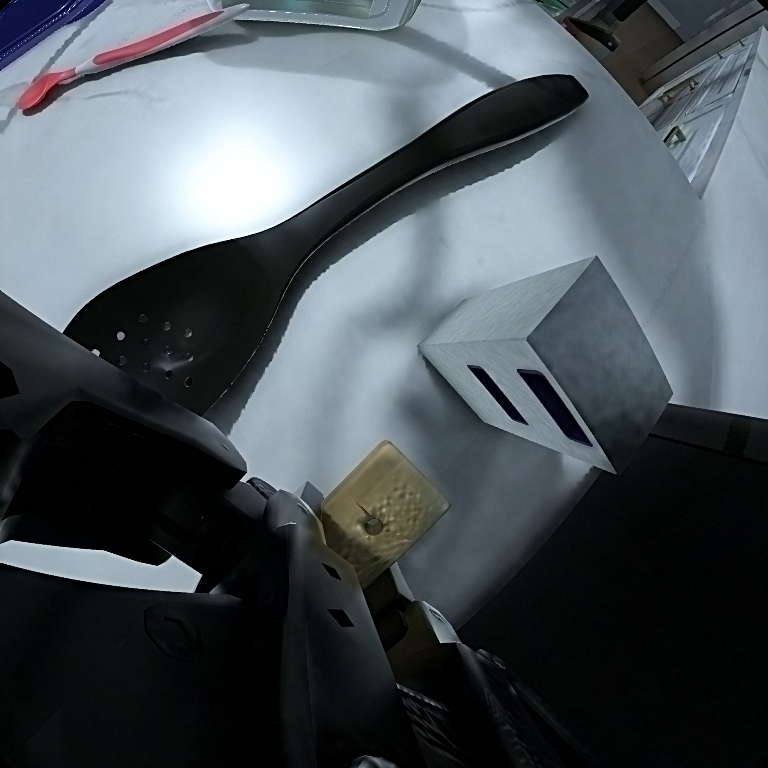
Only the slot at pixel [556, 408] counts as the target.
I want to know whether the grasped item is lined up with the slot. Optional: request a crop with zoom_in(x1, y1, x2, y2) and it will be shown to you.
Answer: zoom_in(360, 280, 690, 610)
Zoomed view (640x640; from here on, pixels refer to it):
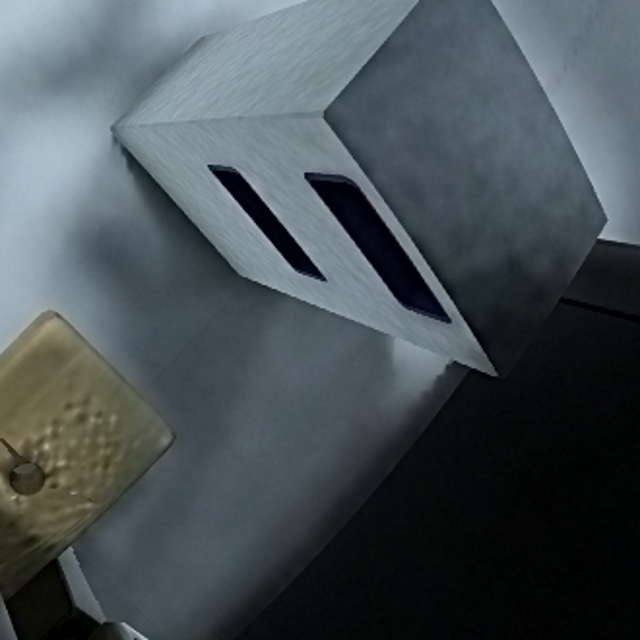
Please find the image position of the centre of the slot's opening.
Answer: x=380, y=249
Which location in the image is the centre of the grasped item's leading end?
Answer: x=115, y=368
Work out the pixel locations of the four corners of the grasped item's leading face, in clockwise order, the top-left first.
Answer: x=49, y=303, x=166, y=417, x=184, y=435, x=57, y=311
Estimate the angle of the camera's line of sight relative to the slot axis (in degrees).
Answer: 70
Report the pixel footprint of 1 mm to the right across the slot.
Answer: 6.9
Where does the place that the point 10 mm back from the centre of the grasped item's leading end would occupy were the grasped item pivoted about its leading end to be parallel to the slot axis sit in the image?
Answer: x=64, y=418
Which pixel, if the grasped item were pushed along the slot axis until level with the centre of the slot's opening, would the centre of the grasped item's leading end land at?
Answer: x=295, y=179
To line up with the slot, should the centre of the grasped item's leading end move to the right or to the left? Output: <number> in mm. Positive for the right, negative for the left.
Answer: 16.0
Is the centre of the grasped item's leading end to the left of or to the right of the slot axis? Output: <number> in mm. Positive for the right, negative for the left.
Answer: -16.0
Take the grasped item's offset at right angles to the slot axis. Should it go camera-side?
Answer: Yes.
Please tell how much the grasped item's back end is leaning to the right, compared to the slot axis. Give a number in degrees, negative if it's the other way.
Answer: 0
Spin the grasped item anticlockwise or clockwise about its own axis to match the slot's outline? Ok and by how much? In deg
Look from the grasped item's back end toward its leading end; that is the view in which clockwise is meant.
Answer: 9° clockwise
